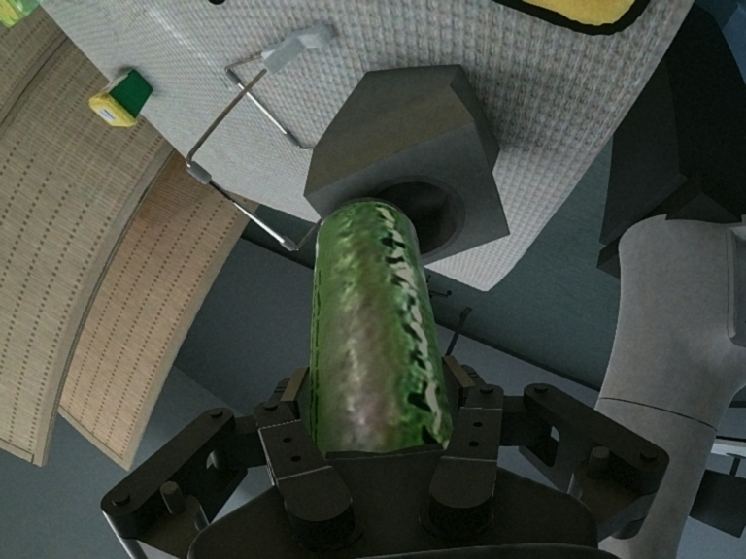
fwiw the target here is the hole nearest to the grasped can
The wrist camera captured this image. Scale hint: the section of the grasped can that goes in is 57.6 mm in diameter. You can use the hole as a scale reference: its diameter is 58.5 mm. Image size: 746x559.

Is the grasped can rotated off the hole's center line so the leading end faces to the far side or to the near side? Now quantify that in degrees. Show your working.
Leading end at [365, 232]
50 mm back along its center line: [370, 301]
If it were straight, that would be at [367, 300]
The difference has a component of 1.3 px to the far side
At about 1.23 px/mm, that's 1.3 / 1.23 = 1.1 mm
Its back end leans asin(1.1 / 50) = 1° that way, so its leading end points to the near side
So: 1° to the near side

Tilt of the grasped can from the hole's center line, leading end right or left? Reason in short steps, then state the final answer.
Leading end at [365, 232]
50 mm back along its center line: [370, 301]
If it were straight, that would be at [367, 300]
The difference has a component of 2.7 px right
At about 2.03 px/mm, that's 2.7 / 2.03 = 1.3 mm
Its back end leans asin(1.3 / 50) = 1° that way, so its leading end points left
So: left

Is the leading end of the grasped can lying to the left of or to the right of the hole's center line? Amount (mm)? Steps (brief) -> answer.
Leading end at [365, 232], hole at [410, 222]
Gap along the axis ≈ 3.5 mm
Pushed straight in, it lands at [365, 228]
Its miss has a component of 45.2 px left
Scale that way ≈ 1.69 px/mm
Offset = 45.2 / 1.69 = 26.7 mm
So: 26.7 mm left

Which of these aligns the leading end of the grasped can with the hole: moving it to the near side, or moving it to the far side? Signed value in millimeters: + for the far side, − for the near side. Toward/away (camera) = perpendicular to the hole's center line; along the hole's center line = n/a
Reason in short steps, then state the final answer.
Leading end at [365, 232], hole at [410, 222]
Gap along the axis ≈ 3.5 mm
Pushed straight in, it lands at [365, 228]
Its miss has a component of 1.2 px to the far side
Scale that way ≈ 1.27 px/mm
Offset = 1.2 / 1.27 = 0.9 mm
So: -0.9

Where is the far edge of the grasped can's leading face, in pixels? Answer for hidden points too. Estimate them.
[370, 261]

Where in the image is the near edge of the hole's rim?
[408, 181]

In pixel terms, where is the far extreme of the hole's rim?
[411, 256]
